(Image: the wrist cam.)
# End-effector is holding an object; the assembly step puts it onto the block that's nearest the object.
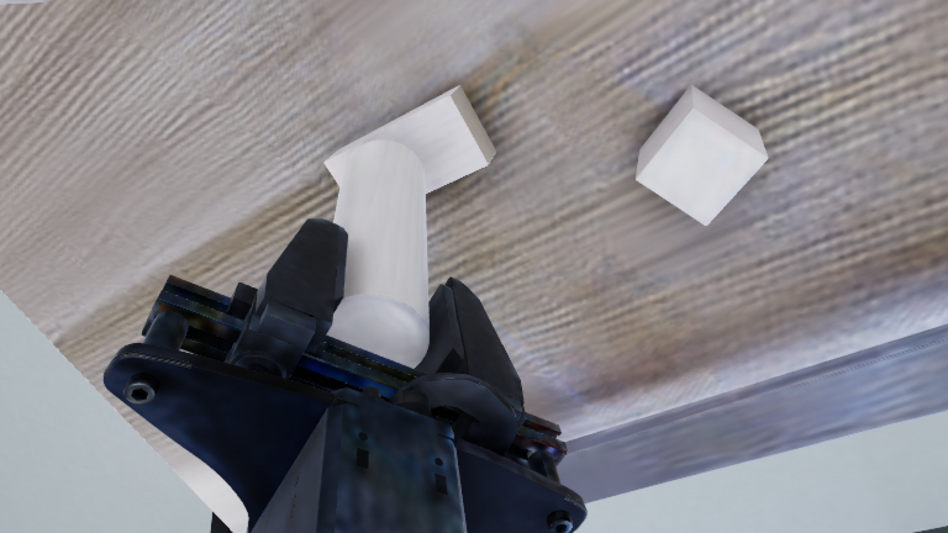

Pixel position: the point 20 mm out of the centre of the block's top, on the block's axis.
(384, 183)

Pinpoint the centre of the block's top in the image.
(403, 163)

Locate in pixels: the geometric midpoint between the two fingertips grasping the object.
(375, 286)

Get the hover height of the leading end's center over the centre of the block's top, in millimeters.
14.5

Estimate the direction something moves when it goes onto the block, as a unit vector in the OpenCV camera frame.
[0.25, -0.48, 0.84]

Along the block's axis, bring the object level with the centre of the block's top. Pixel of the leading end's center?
(397, 163)

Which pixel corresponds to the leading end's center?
(384, 177)

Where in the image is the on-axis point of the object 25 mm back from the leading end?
(381, 211)

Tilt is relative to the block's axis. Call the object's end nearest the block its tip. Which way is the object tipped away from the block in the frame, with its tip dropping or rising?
rising

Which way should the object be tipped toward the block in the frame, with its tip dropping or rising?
dropping

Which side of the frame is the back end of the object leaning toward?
Right

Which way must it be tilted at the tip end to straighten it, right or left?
right

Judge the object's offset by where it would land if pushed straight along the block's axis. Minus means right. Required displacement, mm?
-2.2 mm

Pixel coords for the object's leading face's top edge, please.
(381, 139)
